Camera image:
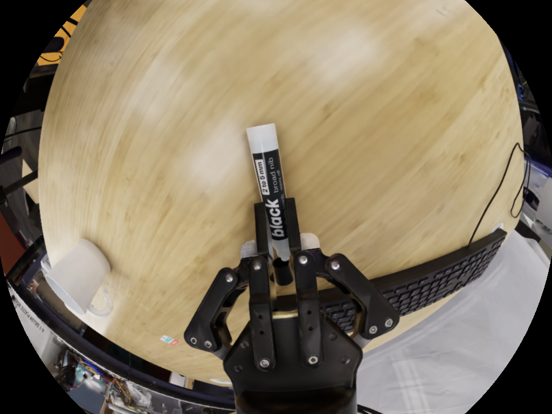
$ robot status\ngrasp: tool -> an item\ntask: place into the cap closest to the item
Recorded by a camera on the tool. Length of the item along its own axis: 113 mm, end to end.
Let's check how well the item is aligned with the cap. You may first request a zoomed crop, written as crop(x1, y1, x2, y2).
crop(220, 220, 320, 320)
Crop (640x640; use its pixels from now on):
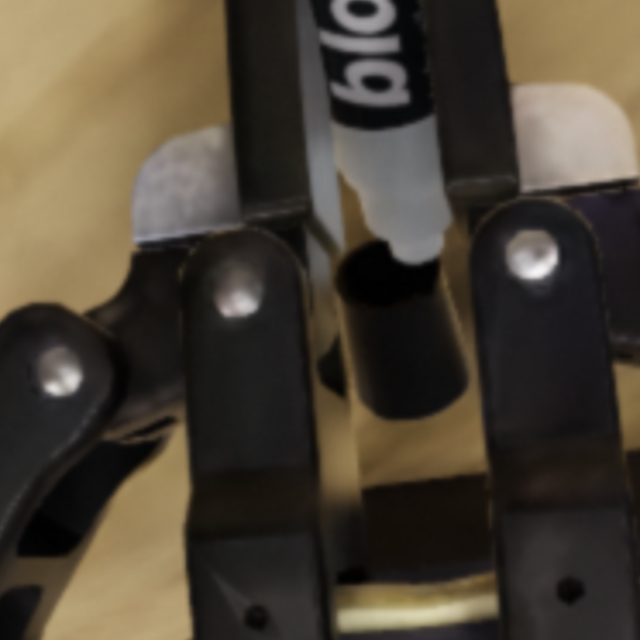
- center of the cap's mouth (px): (387, 272)
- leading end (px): (426, 288)
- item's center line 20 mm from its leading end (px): (404, 172)
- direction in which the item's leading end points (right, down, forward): [0.17, 0.89, 0.42]
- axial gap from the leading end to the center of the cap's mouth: 4.7 mm
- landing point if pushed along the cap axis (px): (431, 311)
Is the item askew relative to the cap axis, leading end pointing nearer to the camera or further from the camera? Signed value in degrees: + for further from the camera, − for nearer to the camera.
-3
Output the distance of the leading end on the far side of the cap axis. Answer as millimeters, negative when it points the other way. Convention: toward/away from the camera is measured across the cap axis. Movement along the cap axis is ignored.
-9.6
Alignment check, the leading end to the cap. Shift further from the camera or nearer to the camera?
further
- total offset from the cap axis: 10.7 mm
